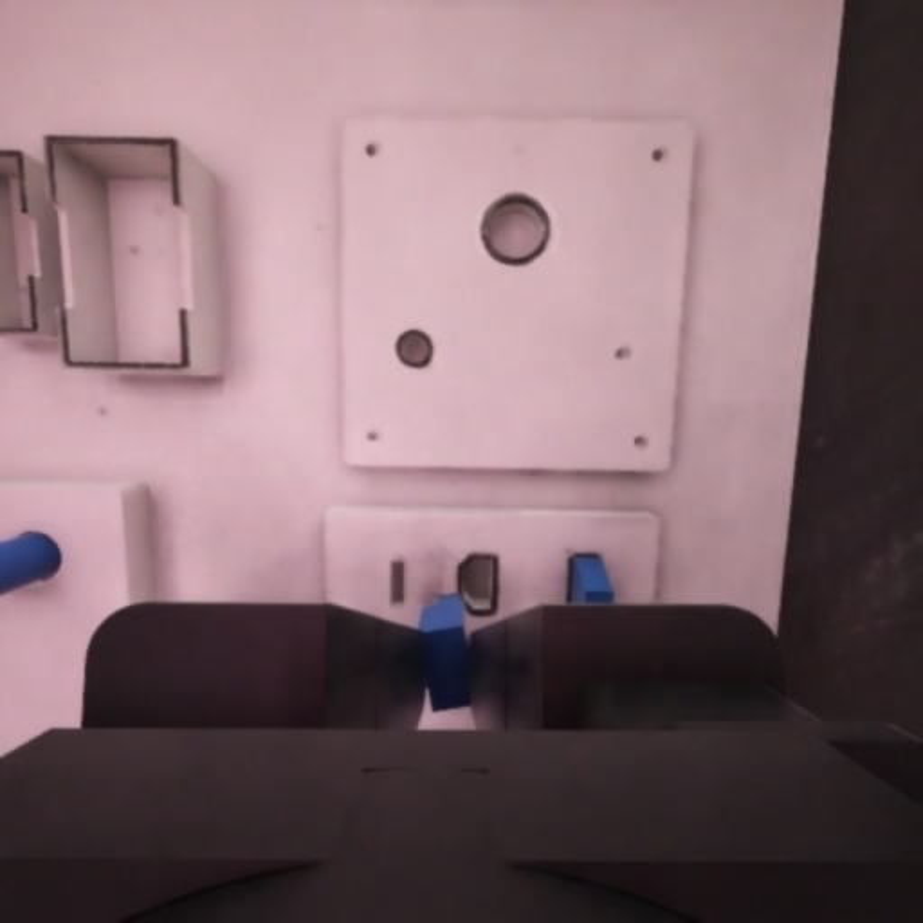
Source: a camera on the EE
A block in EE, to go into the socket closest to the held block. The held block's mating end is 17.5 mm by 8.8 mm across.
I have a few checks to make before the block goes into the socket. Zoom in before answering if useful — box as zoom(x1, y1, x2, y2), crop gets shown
zoom(380, 490, 570, 680)
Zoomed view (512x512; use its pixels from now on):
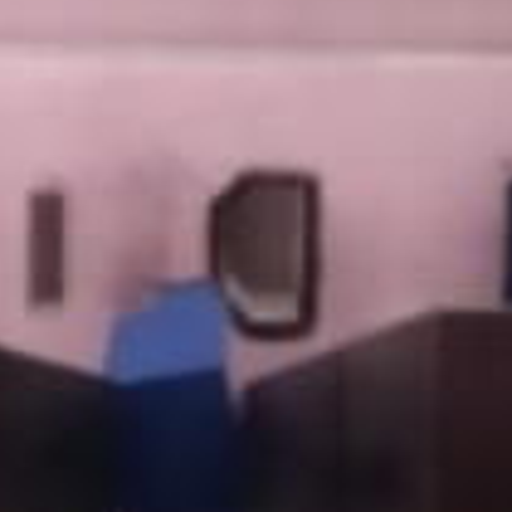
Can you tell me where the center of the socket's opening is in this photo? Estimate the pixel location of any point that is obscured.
(264, 254)
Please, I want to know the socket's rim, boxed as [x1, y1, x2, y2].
[226, 186, 302, 321]
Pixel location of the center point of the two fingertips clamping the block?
(199, 430)
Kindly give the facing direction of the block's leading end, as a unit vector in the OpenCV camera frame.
[0.00, -0.10, 1.00]
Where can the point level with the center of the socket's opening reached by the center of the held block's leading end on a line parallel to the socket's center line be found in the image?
(194, 275)
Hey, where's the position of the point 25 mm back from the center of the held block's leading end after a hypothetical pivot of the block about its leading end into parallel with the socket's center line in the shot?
(182, 487)
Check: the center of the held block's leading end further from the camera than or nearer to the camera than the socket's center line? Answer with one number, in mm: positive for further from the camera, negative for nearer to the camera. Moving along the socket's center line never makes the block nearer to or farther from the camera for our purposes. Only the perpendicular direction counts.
3
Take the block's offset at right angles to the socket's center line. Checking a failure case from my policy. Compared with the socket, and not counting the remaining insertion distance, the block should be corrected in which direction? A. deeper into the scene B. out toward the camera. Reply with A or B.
B
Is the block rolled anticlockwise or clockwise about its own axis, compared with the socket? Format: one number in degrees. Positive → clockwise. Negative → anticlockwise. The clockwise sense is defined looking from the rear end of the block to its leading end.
-10.5
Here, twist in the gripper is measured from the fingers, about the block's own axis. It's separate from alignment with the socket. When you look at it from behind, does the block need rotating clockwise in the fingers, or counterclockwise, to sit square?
clockwise
